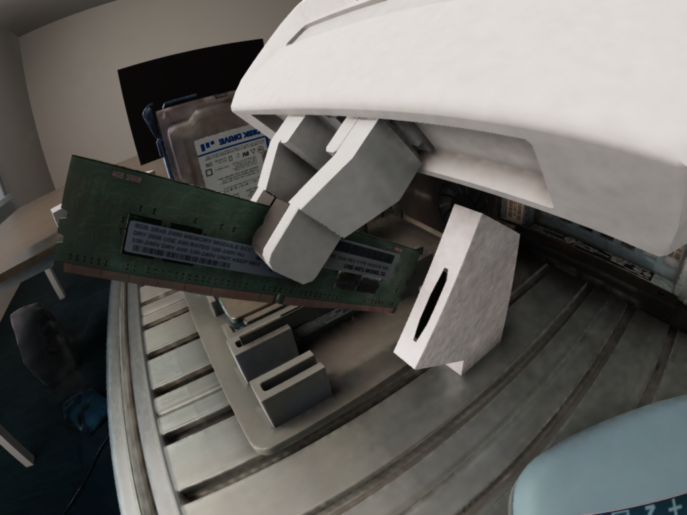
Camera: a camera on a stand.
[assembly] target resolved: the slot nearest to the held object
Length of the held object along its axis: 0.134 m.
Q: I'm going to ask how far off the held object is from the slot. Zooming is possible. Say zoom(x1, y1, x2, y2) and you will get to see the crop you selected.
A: zoom(220, 60, 590, 430)
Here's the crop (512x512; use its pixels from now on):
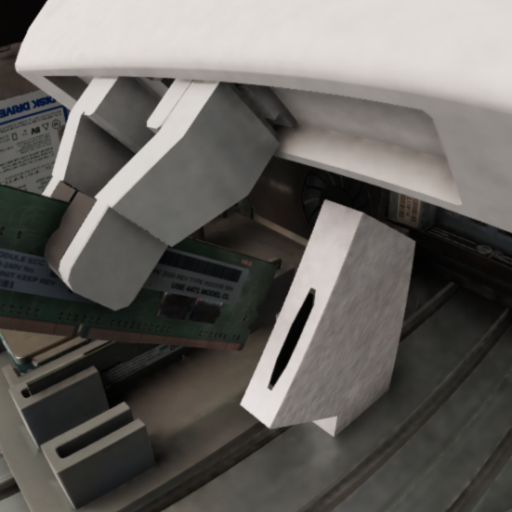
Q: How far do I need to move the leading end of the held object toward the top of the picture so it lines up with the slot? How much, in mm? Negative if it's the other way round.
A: -9.3
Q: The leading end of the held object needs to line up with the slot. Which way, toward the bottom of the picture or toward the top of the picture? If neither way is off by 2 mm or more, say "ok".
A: Down
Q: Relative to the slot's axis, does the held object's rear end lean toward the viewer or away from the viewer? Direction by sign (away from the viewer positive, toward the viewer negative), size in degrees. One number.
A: -1
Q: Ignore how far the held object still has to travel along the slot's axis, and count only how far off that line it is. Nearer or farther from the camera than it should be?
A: farther
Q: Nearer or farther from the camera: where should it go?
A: nearer
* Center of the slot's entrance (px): (291, 340)
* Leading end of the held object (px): (259, 308)
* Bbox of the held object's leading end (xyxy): [239, 263, 279, 351]
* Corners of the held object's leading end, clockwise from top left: (276, 263), (279, 265), (242, 351), (239, 349)
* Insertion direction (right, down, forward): [0.76, 0.13, 0.63]
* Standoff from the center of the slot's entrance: 1.0 mm
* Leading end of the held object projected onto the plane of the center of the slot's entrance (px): (261, 308)
